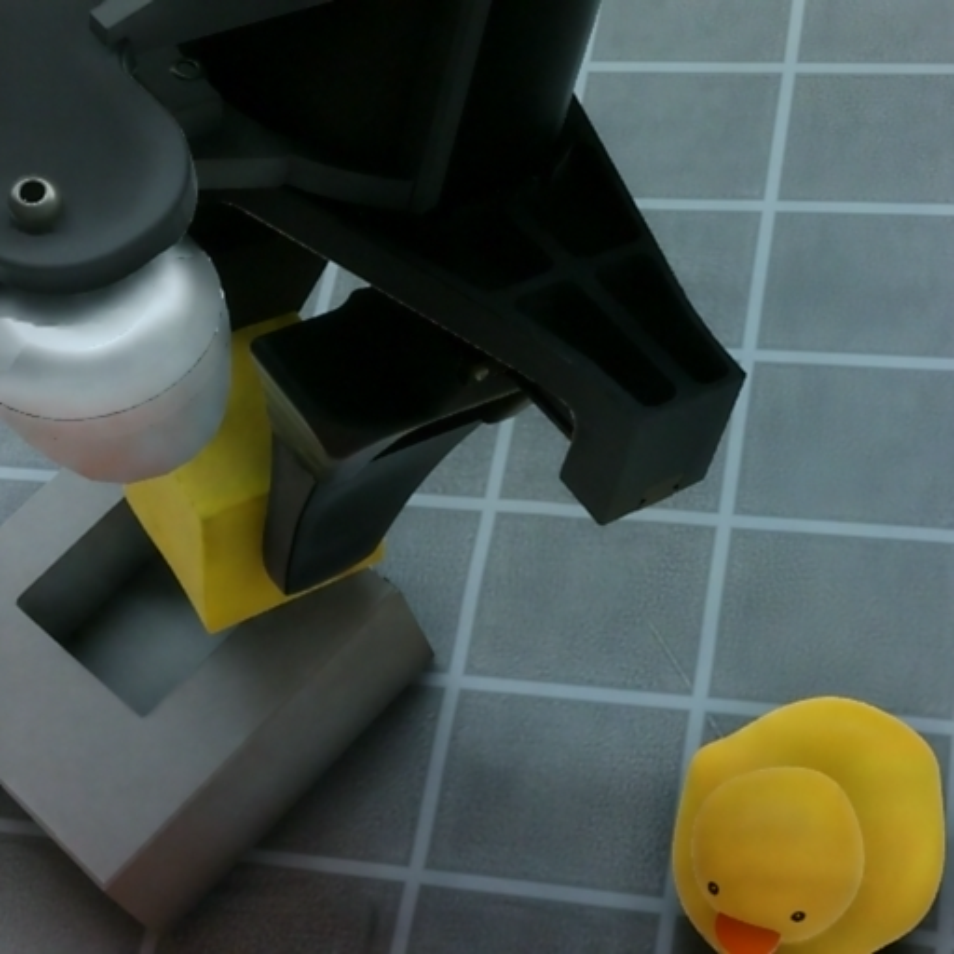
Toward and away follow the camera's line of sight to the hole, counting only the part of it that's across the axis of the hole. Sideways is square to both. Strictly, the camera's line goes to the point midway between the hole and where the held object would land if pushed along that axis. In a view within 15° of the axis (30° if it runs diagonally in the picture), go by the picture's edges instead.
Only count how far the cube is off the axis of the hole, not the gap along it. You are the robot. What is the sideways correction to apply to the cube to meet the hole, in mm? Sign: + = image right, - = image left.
-21.0 mm
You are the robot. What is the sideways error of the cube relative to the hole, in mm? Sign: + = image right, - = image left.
+21.0 mm
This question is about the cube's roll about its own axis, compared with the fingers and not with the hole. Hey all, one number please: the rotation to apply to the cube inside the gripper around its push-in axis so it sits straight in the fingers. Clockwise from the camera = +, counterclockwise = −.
-6°
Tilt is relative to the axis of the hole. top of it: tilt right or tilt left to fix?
left
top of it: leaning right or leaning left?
right
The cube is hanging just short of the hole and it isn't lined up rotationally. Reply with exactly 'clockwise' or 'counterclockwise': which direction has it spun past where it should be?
clockwise
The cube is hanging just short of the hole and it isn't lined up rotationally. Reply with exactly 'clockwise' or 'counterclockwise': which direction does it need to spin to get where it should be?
counterclockwise
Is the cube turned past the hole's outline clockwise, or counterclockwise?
clockwise
